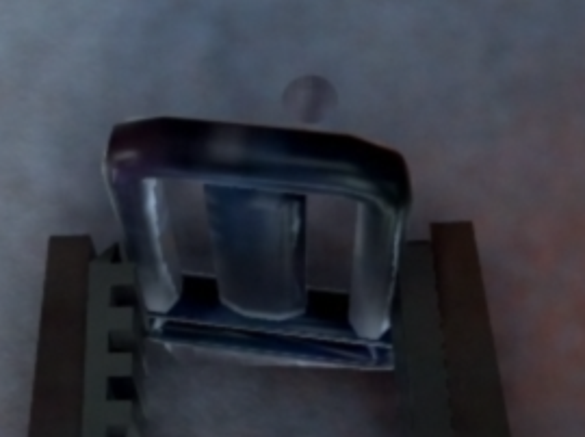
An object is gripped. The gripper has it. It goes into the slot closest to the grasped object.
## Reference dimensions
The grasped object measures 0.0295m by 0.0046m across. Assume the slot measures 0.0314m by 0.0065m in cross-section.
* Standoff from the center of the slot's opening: 3.5 mm
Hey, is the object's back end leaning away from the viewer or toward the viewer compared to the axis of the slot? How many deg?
0.6° away
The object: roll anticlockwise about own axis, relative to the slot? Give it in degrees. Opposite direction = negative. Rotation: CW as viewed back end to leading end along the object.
-7.1
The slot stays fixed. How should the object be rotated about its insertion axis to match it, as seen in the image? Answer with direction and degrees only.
counterclockwise 7.1 degrees
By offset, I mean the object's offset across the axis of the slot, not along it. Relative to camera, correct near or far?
Far
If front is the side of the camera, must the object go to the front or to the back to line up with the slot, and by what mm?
To the back, 2.0 mm.
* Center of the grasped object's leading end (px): (267, 342)
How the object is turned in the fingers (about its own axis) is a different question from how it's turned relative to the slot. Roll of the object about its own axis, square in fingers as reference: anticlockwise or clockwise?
Clockwise
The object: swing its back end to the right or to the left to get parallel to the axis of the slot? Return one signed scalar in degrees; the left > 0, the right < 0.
-0.8
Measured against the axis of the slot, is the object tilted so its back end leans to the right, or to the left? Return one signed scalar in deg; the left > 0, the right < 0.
0.8
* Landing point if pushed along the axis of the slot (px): (267, 353)
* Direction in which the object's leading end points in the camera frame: [0.08, 0.50, 0.86]
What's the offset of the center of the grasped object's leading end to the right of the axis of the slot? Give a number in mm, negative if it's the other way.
-4.8
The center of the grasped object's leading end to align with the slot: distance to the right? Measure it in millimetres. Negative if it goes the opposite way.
4.8
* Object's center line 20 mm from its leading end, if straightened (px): (265, 268)
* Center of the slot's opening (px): (313, 336)
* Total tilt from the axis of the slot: 1.0°
